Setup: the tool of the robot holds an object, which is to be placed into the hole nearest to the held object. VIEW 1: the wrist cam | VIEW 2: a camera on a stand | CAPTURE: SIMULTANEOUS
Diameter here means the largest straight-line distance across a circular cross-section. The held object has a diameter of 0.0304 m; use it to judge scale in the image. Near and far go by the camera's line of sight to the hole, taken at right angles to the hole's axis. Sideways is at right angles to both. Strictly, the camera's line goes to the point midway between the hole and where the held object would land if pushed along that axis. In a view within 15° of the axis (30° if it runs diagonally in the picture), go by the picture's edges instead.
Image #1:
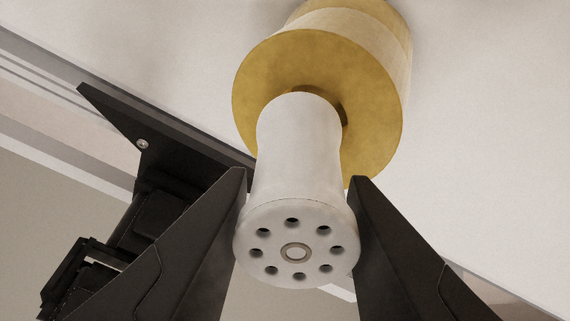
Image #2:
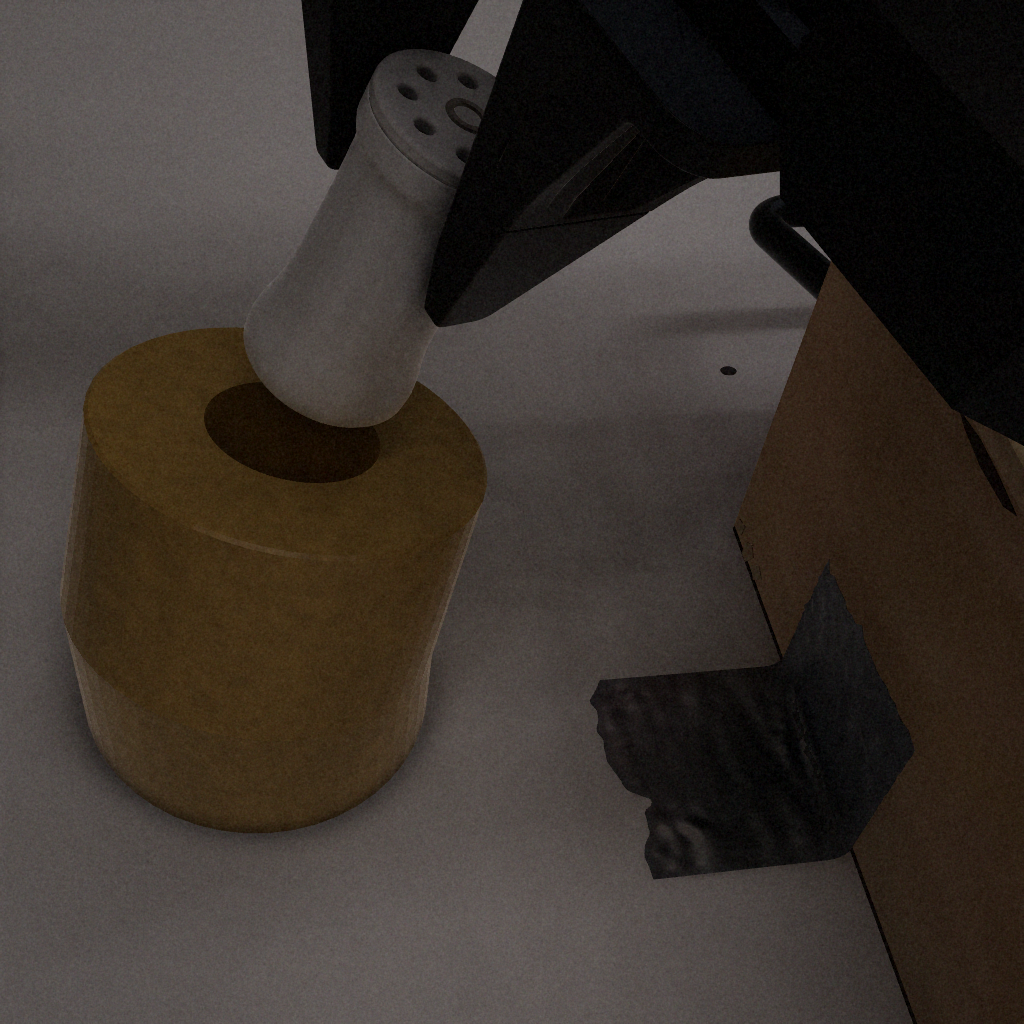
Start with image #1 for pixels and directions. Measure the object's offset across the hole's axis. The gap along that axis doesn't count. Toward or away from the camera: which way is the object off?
Toward the camera

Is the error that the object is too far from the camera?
No

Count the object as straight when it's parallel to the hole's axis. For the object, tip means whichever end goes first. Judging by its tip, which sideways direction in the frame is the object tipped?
Left

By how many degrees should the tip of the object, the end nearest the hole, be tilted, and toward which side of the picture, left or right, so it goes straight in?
16° to the right

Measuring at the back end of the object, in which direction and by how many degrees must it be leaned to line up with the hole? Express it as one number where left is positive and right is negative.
+16°
